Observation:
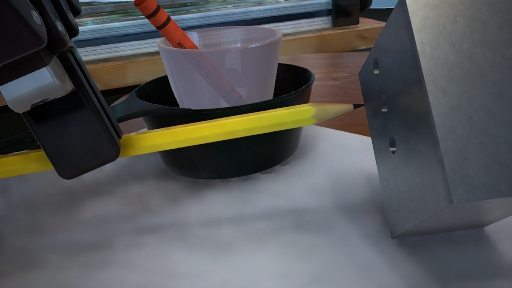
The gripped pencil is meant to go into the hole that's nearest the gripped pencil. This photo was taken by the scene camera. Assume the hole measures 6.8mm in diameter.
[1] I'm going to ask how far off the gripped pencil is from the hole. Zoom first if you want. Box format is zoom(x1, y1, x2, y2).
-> zoom(280, 40, 410, 170)
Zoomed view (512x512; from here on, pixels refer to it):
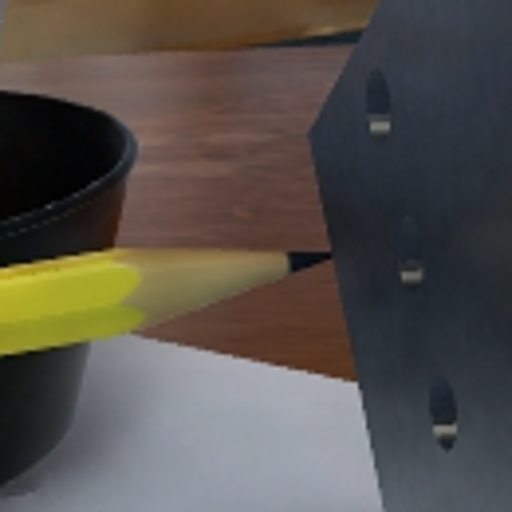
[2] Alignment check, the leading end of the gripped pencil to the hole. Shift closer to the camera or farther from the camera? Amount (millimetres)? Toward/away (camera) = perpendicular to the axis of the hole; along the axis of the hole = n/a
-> 1.6 mm closer
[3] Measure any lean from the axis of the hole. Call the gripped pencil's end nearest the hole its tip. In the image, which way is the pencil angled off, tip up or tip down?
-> Tip up
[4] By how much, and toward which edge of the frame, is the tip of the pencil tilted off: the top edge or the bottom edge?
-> 3.7° toward the top edge
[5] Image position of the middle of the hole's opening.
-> [410, 255]
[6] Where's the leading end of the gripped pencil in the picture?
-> [334, 254]
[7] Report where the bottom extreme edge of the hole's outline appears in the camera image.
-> [413, 294]
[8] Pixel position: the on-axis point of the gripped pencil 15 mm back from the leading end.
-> [168, 283]
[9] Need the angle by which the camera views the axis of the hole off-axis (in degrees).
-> 71.9
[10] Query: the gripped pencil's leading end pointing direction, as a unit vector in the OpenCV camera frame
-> [0.98, -0.17, 0.06]
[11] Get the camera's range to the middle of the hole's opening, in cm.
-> 21.8 cm
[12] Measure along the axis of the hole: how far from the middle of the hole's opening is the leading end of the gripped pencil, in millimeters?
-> 6.3 mm
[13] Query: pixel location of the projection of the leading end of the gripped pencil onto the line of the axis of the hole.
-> [340, 262]
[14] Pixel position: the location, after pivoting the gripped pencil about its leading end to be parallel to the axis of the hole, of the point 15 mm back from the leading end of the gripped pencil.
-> [168, 272]
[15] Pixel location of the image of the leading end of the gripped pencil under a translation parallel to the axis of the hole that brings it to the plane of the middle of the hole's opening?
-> [403, 247]
